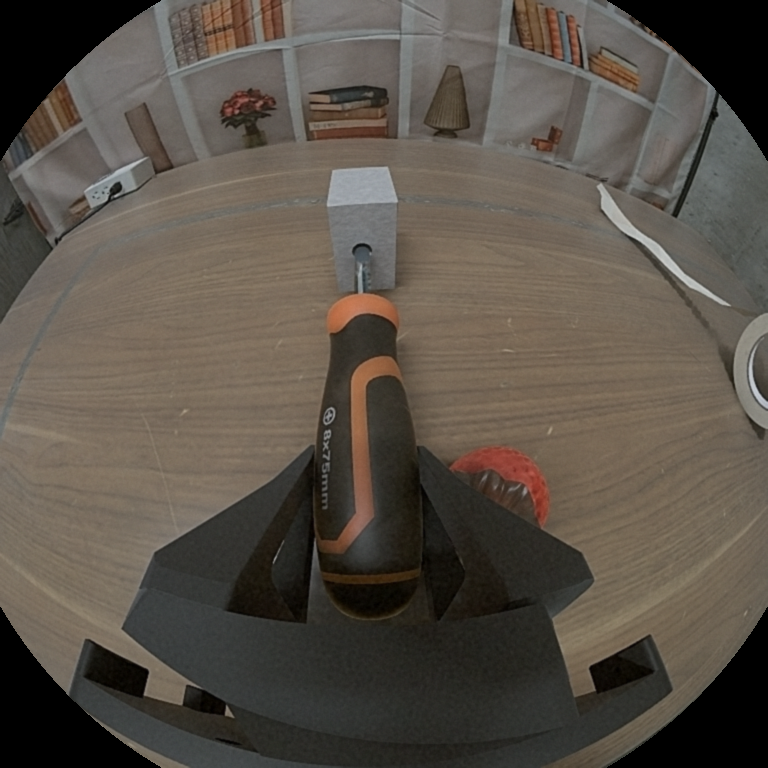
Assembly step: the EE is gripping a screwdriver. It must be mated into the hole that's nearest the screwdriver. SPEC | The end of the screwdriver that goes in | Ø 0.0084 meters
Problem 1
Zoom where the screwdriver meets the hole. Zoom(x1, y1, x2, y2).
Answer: zoom(300, 210, 400, 310)
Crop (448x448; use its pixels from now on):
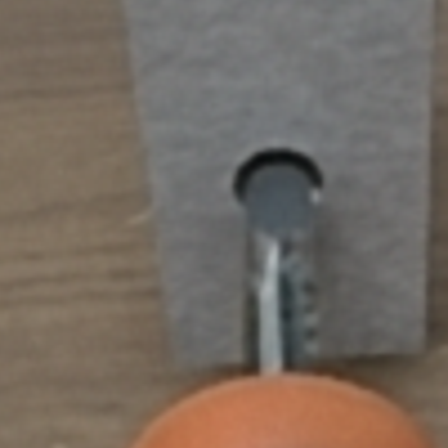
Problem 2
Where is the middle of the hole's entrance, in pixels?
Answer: (278, 184)
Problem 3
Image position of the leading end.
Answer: (279, 189)
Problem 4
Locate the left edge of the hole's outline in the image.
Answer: (233, 187)
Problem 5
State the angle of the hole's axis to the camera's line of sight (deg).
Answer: 35°
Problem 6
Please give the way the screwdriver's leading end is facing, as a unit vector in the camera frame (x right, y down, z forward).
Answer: [-0.05, -0.88, 0.47]
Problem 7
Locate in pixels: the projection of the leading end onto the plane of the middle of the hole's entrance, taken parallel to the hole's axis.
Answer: (278, 182)
